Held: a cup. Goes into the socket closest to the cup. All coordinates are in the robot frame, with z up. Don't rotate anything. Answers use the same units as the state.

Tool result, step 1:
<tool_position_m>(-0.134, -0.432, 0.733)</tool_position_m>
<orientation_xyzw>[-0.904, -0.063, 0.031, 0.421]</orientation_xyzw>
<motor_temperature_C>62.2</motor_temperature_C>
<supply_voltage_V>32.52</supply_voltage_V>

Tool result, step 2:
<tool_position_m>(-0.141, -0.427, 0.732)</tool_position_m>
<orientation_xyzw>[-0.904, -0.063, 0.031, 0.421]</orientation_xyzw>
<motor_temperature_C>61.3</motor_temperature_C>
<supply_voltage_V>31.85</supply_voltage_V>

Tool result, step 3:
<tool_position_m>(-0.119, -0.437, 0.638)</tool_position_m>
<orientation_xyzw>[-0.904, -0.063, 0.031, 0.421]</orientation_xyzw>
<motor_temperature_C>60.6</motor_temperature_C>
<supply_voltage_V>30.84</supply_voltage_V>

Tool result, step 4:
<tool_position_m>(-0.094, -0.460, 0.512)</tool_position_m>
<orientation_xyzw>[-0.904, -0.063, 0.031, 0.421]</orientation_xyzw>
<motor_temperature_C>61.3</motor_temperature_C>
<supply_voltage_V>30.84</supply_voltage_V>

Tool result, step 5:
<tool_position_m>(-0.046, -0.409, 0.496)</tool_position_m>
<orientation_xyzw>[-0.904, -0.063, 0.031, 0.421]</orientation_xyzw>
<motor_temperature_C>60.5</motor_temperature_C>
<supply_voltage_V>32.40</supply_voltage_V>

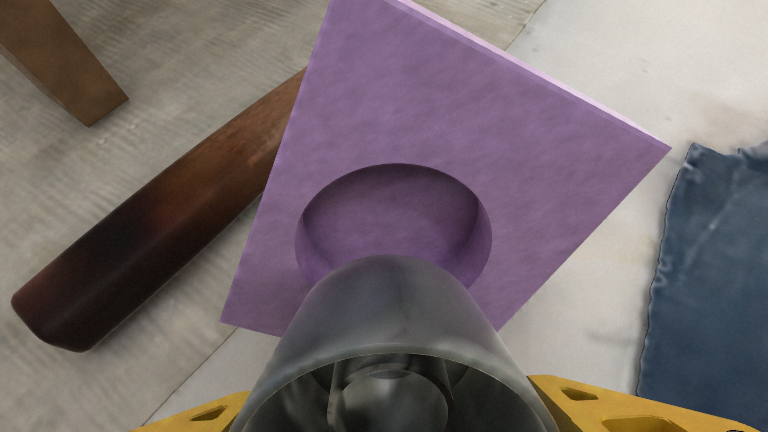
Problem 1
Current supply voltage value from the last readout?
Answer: 32.40 V
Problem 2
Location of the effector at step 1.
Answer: (-0.134, -0.432, 0.733)
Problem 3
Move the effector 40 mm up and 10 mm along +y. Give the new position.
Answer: (-0.046, -0.399, 0.536)
